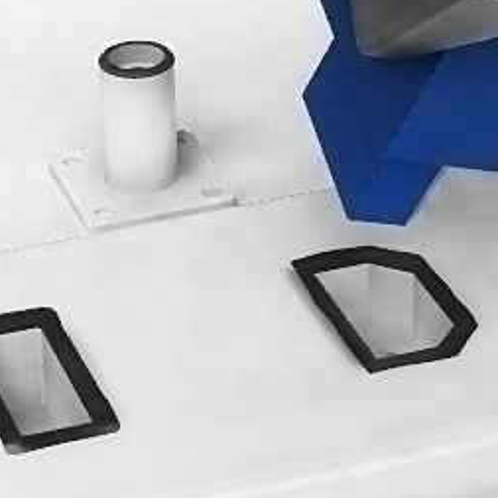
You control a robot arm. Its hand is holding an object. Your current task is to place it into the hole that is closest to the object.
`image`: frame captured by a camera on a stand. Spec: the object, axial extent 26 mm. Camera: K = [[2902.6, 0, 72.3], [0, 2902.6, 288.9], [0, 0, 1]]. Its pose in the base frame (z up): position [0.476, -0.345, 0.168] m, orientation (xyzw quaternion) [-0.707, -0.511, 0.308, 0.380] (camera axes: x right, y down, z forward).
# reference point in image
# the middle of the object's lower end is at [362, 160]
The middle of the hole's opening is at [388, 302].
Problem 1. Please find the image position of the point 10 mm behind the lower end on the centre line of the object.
[407, 84]
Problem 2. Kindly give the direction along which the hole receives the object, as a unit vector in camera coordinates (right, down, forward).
[0.05, 0.85, 0.52]
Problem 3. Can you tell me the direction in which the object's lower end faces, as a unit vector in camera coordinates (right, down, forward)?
[-0.35, 0.66, 0.66]
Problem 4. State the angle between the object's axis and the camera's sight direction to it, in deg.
53.7°
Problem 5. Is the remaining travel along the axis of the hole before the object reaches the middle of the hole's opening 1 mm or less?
no
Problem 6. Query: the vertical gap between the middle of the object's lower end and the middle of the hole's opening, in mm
21 mm
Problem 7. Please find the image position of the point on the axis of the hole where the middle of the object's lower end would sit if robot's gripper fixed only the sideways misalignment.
[390, 117]
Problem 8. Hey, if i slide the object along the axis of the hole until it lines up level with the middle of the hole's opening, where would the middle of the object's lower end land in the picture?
[361, 348]
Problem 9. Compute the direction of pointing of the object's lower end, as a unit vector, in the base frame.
[-0.32, -0.31, -0.89]
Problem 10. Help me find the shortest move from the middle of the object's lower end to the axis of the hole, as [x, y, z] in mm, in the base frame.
[-6.9, 5.7, 0.0]
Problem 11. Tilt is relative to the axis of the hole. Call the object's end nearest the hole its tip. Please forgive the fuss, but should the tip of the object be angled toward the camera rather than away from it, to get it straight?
Yes
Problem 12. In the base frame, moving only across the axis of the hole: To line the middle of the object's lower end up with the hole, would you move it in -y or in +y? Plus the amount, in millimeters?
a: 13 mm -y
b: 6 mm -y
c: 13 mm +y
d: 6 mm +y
d
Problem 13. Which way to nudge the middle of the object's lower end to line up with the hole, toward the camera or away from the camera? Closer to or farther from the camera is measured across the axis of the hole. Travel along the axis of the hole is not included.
away
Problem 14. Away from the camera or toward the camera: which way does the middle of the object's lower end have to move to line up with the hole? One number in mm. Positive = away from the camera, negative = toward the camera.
+9
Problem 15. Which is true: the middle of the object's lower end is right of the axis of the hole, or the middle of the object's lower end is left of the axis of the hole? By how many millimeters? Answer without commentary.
left, 3 mm
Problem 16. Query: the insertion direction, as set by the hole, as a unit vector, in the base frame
[0.00, 0.00, -1.00]
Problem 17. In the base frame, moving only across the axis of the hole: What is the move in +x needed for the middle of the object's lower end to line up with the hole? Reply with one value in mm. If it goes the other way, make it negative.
-7
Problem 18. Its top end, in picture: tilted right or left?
right
